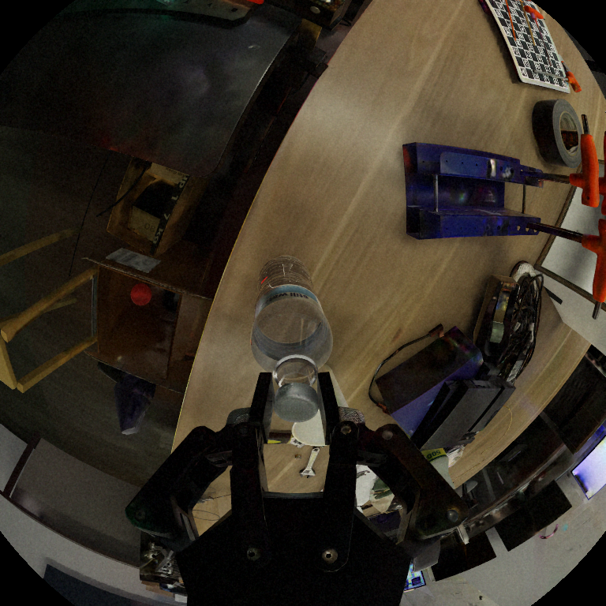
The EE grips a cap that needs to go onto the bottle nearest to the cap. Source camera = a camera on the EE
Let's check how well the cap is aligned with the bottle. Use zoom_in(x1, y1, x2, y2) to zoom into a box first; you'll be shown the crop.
zoom_in(240, 340, 340, 440)
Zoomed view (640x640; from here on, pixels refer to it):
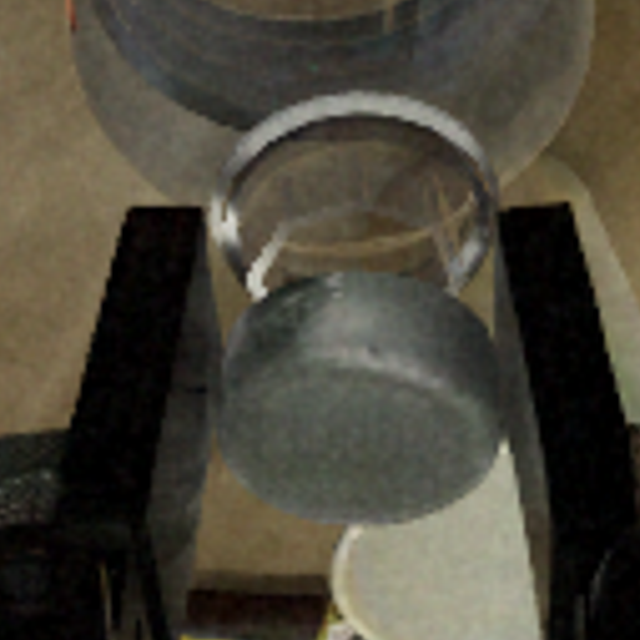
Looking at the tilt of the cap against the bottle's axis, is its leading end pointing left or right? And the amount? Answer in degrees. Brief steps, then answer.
Leading end at (360, 364)
10 mm back along its center line: (361, 447)
If it were straight, that would be at (368, 443)
The difference has a component of 7.3 px left
At about 11.15 px/mm, that's 7.3 / 11.15 = 0.7 mm
Its tail end leans asin(0.7 / 10) = 4° that way, so its leading end points right
So: 4° right
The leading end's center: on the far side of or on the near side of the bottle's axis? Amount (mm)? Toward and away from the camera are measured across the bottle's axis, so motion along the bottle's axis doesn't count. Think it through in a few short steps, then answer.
Leading end at (360, 364), bottle at (356, 280)
Gap along the axis ≈ 8.0 mm
Pushed straight on, it lands at (354, 305)
Its miss has a component of 24.1 px to the far side
Scale that way ≈ 7.22 px/mm
Offset = 24.1 / 7.22 = 3.3 mm
So: 3.3 mm to the far side
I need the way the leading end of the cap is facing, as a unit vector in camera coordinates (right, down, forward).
[-0.03, -0.49, 0.87]
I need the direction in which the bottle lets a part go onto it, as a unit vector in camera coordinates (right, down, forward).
[-0.09, -0.44, 0.89]
